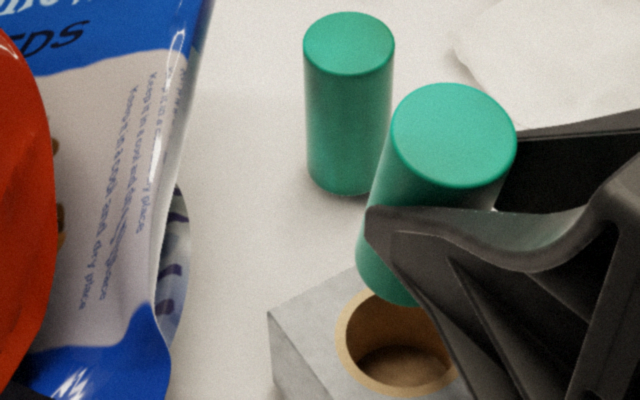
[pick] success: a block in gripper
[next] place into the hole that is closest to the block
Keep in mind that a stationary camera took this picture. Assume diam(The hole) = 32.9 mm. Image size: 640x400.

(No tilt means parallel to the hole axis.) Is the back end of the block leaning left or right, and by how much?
Right, 8°

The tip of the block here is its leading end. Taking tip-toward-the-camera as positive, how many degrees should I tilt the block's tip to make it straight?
7 degrees

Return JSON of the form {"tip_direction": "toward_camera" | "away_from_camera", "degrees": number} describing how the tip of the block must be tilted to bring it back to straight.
{"tip_direction": "toward_camera", "degrees": 7}

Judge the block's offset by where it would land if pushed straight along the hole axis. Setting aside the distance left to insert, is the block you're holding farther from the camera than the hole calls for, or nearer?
Farther
